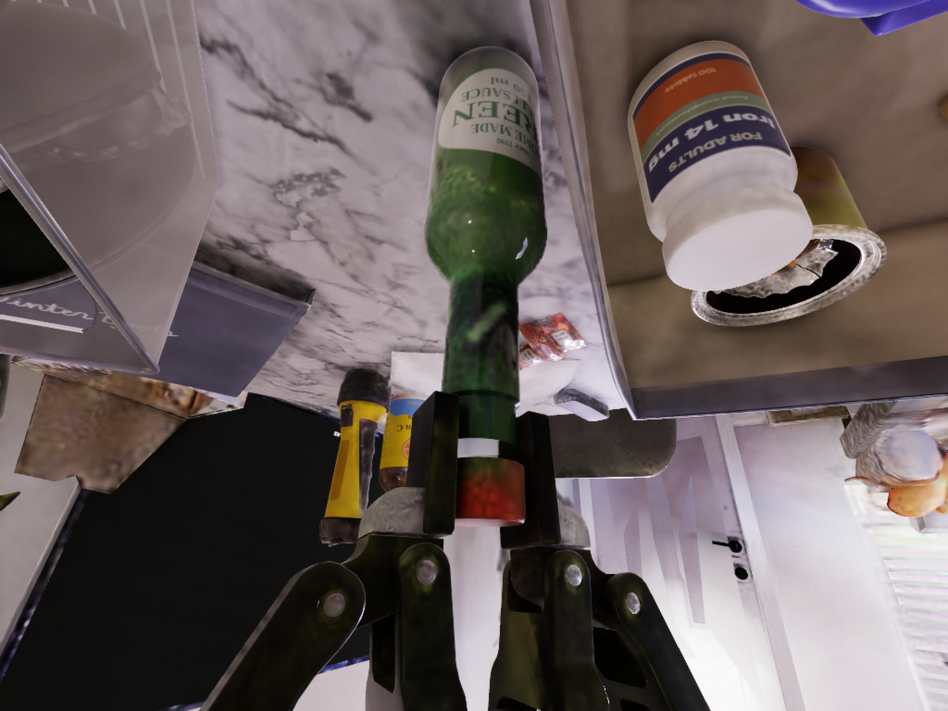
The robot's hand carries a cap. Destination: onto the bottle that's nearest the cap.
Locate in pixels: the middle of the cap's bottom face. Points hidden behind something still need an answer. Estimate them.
(479, 466)
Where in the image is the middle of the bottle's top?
(478, 447)
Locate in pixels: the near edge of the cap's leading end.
(480, 456)
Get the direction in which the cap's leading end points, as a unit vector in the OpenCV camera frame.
[0.02, -0.88, 0.47]
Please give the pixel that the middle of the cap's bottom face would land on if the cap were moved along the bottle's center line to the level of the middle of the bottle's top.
(480, 446)
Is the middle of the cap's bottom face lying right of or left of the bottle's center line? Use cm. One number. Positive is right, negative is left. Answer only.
0.04
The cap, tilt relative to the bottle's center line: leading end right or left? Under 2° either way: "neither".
neither
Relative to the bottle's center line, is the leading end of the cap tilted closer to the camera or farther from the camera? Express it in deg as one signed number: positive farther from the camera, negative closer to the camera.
2
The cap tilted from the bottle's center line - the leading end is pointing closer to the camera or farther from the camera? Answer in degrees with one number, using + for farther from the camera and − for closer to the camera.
2
